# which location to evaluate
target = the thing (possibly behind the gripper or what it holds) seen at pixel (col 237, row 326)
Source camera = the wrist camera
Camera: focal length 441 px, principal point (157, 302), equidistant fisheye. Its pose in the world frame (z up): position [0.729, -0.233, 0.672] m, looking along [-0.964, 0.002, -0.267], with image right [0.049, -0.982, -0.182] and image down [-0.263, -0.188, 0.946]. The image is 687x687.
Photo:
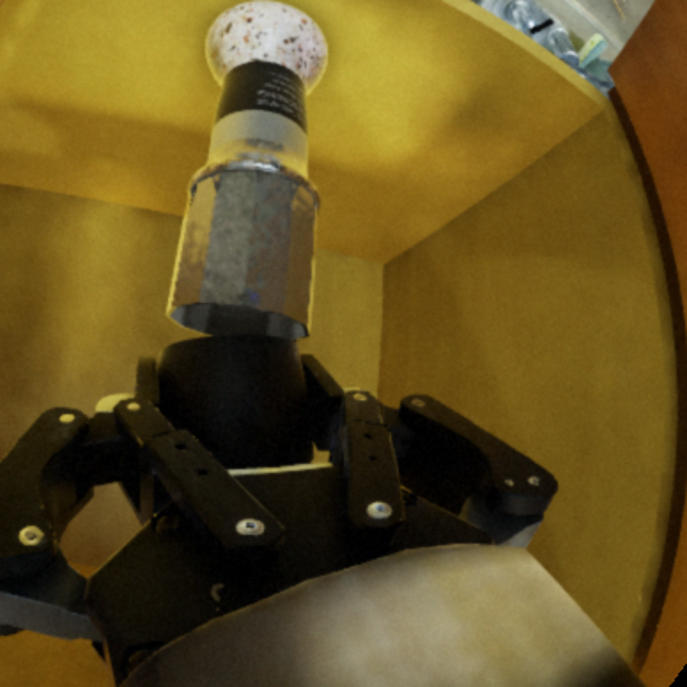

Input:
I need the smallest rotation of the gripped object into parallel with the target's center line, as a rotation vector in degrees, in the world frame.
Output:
[-11, -2, 0]
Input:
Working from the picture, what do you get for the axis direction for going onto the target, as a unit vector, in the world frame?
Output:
[0.00, 0.00, -1.00]
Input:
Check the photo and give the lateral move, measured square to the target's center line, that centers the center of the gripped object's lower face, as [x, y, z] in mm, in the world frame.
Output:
[13.5, 0.7, 0.0]
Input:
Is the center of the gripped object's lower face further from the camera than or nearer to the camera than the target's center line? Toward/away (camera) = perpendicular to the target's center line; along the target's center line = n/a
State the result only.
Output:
Further
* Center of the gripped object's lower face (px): (228, 349)
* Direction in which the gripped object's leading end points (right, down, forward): [-0.01, -0.95, 0.30]
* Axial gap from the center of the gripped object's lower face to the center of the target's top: 5.8 mm
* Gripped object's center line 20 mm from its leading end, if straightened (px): (220, 402)
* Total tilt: 11 deg
